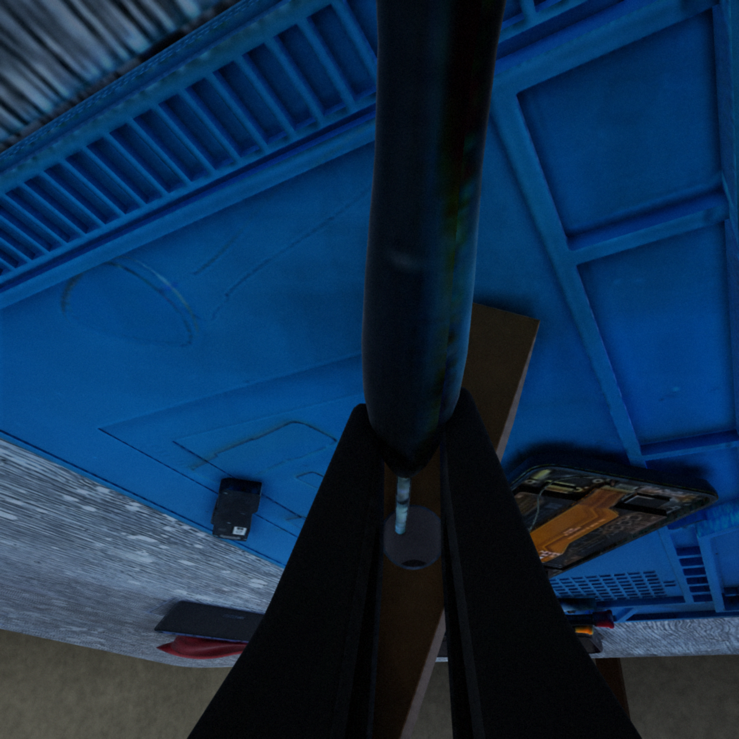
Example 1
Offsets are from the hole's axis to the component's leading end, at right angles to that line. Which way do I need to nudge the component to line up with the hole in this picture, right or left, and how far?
Right, 2.4 mm
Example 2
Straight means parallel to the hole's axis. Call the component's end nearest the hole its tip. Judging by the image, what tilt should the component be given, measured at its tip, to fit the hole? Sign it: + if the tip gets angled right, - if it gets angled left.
3°
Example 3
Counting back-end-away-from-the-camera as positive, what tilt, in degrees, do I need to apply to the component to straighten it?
2 degrees
